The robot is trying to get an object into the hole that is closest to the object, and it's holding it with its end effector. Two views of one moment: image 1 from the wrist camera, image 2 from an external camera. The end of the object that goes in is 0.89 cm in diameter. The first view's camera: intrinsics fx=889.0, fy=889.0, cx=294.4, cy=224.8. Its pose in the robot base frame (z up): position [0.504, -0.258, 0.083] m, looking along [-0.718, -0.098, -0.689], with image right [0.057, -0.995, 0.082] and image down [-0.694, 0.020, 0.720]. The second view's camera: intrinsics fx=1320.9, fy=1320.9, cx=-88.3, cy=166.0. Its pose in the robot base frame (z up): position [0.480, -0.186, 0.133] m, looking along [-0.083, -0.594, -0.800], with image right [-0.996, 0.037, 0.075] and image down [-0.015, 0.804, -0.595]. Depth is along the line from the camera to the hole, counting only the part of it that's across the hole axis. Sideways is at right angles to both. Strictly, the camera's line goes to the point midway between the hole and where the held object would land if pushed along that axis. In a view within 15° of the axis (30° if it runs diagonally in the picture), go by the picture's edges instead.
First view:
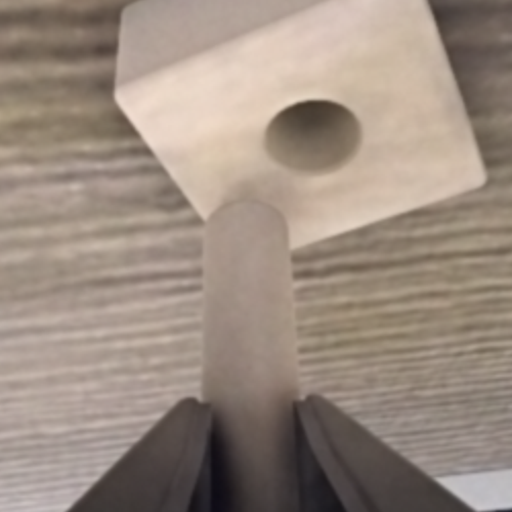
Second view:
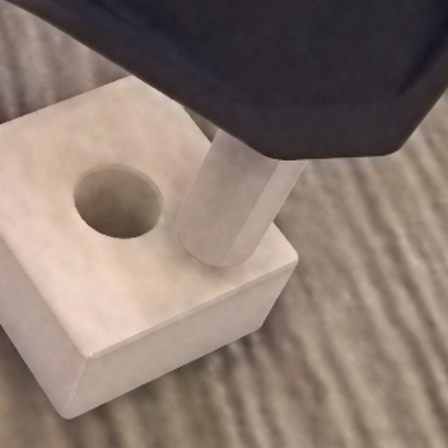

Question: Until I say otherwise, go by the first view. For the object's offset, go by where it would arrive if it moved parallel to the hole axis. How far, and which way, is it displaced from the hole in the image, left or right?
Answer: 7.7 mm left
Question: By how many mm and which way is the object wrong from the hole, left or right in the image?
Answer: 7.7 mm left
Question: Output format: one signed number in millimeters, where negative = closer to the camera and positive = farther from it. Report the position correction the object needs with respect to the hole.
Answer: -7.9
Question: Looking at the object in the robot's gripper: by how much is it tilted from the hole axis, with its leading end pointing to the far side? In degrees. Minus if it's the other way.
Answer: 0
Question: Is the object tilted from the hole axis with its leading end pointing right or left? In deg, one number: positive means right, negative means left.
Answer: 2
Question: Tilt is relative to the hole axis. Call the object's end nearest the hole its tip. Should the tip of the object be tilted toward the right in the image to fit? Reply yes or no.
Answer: no
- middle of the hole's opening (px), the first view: (313, 141)
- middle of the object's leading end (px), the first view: (246, 226)
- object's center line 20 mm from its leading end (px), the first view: (249, 390)
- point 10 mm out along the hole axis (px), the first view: (323, 212)
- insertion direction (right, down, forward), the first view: [-0.08, -0.72, 0.69]
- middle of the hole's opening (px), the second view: (119, 198)
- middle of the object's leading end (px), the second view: (215, 234)
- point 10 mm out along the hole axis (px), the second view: (138, 143)
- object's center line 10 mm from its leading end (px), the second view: (242, 181)
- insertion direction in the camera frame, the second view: [-0.08, 0.60, 0.80]
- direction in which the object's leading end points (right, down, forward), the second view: [-0.09, 0.57, 0.82]
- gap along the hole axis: 0.32 cm
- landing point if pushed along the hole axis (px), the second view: (207, 250)
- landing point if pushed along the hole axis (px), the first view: (245, 205)
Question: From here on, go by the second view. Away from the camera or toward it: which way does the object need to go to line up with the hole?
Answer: away
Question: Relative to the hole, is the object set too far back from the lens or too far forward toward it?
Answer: Too far forward toward the lens, 2.2 mm.
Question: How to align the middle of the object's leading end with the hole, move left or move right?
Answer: left
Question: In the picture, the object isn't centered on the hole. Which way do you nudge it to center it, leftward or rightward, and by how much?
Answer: Leftward, 10.9 mm
